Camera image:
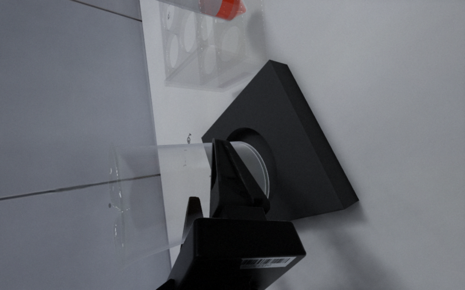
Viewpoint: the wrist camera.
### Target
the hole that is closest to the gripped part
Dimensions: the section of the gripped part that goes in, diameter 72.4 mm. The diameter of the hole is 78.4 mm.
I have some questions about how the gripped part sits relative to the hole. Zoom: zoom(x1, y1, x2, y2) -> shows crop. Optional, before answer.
zoom(110, 30, 370, 290)
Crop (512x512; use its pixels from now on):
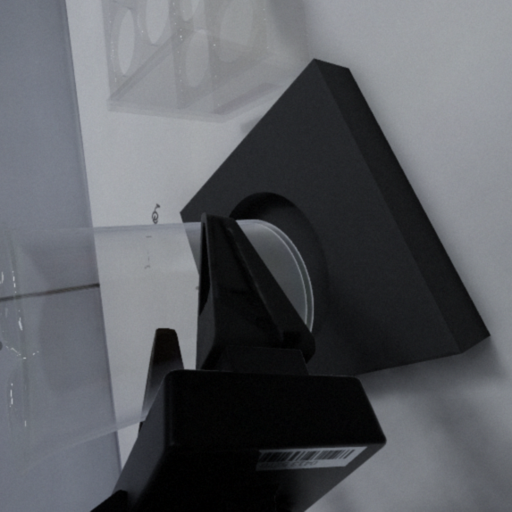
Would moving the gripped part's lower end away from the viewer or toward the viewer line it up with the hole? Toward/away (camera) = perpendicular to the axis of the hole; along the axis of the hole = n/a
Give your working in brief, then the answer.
Leading end at [262, 292], hole at [265, 272]
Gap along the axis ≈ 1.3 mm
Pushed straight in, it lands at [264, 292]
Its miss has a component of 5.3 px away from the viewer
Scale that way ≈ 1.3 px/mm
Offset = 5.3 / 1.3 = 4.1 mm
=> toward
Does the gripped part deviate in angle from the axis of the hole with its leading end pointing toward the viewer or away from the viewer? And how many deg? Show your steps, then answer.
Leading end at [262, 292]
50 mm back along its center line: [168, 311]
If it were straight, that would be at [169, 314]
The difference has a component of 0.8 px away from the viewer
At about 1.06 px/mm, that's 0.8 / 1.06 = 0.8 mm
Its back end leans asin(0.8 / 50) = 1° that way, so its leading end points toward the viewer
=> toward, 1°
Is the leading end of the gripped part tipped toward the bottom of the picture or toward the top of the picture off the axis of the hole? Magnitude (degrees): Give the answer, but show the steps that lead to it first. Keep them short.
Leading end at [262, 292]
50 mm back along its center line: [168, 311]
If it were straight, that would be at [169, 314]
The difference has a component of 3.6 px toward the top of the picture
At about 2.47 px/mm, that's 3.6 / 2.47 = 1.5 mm
Its back end leans asin(1.5 / 50) = 2° that way, so its leading end points toward the bottom of the picture
=> down, 2°
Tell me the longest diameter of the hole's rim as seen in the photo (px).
164 px
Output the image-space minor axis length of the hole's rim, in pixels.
106 px
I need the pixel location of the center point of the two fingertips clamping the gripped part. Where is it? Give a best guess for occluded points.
[188, 283]
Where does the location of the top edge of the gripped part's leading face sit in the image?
[248, 223]
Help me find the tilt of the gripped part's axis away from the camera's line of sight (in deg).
52°
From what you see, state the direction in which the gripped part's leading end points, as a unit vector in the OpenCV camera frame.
[0.80, -0.05, 0.59]
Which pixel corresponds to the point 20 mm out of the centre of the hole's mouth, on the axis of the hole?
[232, 279]
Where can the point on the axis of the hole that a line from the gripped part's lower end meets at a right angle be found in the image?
[263, 273]
